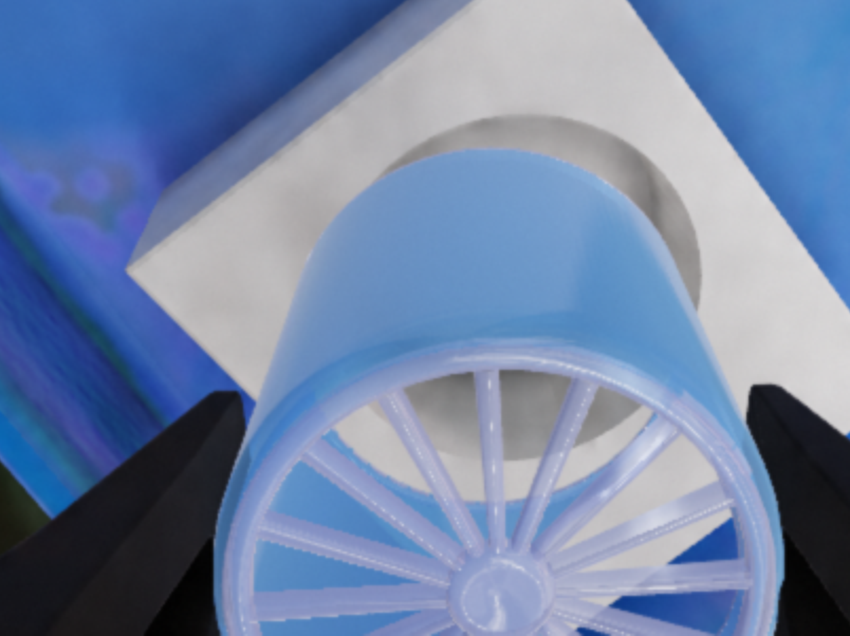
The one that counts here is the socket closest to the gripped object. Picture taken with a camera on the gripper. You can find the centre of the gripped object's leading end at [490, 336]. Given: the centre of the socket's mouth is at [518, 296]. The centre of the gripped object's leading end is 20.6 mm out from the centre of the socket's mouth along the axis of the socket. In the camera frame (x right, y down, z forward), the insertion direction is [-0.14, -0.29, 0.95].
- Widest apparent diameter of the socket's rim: 379 px
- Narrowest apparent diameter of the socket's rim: 340 px
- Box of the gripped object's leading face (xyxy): [290, 146, 686, 509]
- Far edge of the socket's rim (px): [564, 451]
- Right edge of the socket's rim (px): [697, 239]
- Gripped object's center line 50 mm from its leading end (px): [500, 567]
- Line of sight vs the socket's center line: 27°
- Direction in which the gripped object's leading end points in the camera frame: [-0.03, -0.26, 0.97]
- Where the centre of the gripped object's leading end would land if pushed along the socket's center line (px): [474, 276]
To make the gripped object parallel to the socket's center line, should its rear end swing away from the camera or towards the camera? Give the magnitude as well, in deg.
Away, 3°
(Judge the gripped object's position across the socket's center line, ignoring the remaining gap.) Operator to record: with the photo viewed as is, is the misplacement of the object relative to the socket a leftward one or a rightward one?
Leftward
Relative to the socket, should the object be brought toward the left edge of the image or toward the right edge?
It should be brought toward the right edge.
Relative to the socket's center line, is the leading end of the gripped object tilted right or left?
Right
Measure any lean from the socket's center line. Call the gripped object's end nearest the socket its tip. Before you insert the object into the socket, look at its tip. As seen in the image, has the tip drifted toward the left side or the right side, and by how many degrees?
The right side, 5 degrees
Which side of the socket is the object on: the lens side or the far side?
the lens side
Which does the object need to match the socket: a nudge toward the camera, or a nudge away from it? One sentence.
It needs a nudge away from the camera.
